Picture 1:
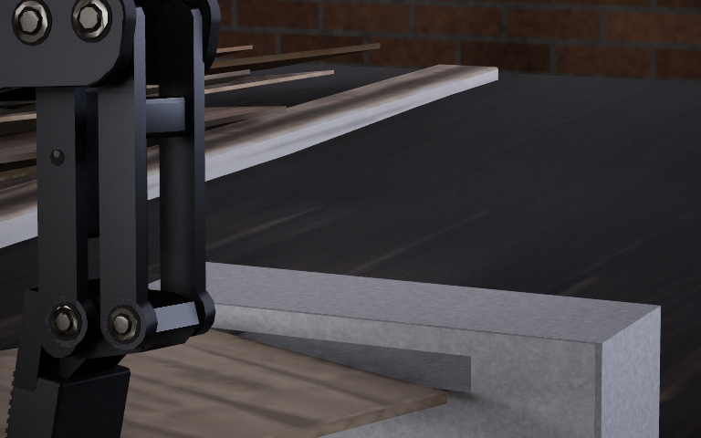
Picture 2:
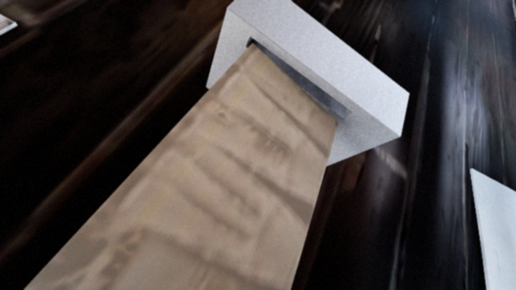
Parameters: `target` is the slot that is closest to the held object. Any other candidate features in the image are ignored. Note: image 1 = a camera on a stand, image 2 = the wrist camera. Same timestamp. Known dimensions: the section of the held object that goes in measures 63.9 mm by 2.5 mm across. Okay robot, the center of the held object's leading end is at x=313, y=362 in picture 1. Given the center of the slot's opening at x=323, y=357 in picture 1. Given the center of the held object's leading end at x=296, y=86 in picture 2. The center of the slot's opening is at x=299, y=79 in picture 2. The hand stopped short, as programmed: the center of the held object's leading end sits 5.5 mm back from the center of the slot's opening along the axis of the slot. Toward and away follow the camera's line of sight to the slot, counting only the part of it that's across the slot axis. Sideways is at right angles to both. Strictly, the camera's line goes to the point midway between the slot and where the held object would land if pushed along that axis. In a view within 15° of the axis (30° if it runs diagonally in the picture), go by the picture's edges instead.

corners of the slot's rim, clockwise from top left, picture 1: x=185, y=324, x=471, y=356, x=471, y=392, x=186, y=358
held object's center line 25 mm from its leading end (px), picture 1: x=256, y=373
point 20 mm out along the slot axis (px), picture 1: x=279, y=379
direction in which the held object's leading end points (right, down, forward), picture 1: [0.45, -0.04, 0.89]
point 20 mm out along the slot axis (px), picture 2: x=285, y=104
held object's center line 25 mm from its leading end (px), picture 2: x=281, y=115
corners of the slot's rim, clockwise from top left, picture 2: x=250, y=36, x=353, y=112, x=343, y=118, x=245, y=46
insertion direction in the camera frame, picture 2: [0.45, -0.76, 0.47]
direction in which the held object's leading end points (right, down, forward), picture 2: [0.40, -0.71, 0.59]
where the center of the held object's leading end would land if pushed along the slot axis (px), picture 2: x=300, y=79
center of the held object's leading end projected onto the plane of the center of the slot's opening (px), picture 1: x=325, y=356
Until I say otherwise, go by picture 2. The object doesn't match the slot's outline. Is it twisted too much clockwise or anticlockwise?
clockwise
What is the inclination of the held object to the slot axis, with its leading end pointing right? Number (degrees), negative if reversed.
-1
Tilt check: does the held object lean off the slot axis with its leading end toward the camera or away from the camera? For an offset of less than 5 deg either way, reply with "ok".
away
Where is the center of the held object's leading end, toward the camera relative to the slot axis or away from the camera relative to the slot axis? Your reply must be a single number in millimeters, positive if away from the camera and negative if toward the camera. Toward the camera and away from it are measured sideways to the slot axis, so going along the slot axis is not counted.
-0.3
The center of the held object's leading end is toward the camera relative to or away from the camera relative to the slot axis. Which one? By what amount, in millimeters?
0.3 mm toward
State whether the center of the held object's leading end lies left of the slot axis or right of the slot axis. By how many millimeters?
0.4 mm right
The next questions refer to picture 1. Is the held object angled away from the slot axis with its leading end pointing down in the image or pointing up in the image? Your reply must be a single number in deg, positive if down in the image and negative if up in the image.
7
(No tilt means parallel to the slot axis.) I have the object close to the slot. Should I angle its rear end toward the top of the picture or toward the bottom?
Bottom
